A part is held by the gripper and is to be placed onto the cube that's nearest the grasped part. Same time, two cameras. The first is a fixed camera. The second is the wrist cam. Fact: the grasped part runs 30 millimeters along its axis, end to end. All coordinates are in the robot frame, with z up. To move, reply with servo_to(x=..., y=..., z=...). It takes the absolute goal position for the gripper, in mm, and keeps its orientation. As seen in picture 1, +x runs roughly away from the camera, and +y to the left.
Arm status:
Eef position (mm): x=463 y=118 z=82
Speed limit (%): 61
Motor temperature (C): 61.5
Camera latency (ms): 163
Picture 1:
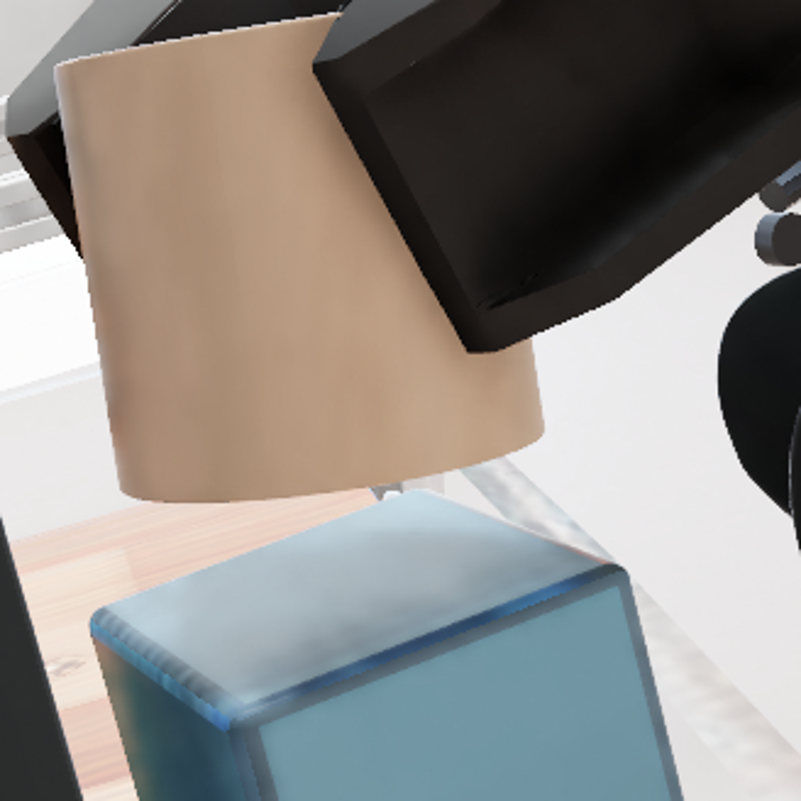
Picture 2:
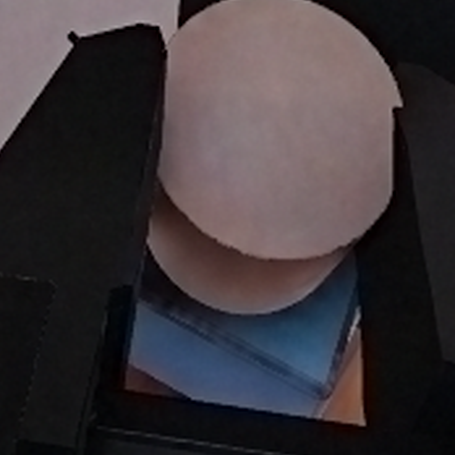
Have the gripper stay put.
servo_to(x=463, y=118, z=82)
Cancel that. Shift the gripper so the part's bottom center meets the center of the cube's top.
servo_to(x=467, y=120, z=72)
